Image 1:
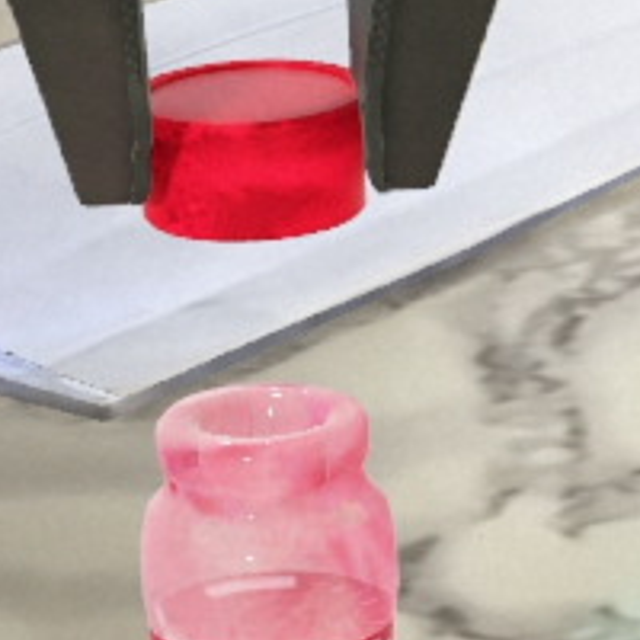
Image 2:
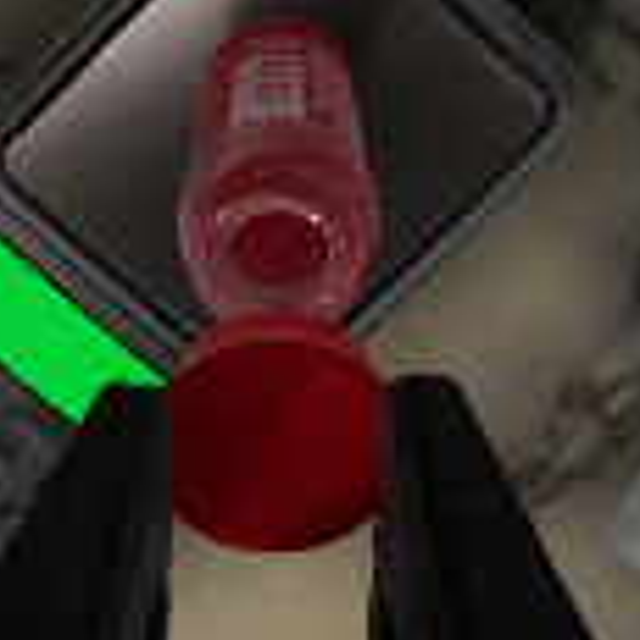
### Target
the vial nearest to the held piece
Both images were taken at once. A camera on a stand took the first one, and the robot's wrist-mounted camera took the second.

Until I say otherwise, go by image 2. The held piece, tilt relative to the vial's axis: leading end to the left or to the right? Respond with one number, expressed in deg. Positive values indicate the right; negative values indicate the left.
0

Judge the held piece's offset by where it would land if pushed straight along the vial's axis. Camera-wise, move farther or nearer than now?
Nearer

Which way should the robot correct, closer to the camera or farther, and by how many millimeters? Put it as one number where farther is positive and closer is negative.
-5 mm

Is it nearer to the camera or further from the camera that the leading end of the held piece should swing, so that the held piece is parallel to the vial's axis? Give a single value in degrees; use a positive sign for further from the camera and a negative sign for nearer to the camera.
-1
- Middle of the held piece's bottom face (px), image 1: [254, 211]
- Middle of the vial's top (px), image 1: [261, 413]
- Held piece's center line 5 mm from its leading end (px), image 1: [251, 144]
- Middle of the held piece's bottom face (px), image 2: [276, 399]
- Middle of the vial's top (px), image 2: [277, 261]
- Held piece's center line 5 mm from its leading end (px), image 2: [276, 429]
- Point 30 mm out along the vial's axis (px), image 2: [275, 424]
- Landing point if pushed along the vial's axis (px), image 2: [277, 311]
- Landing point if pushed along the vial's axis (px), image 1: [266, 436]

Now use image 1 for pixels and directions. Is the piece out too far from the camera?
No

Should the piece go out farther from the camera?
Yes
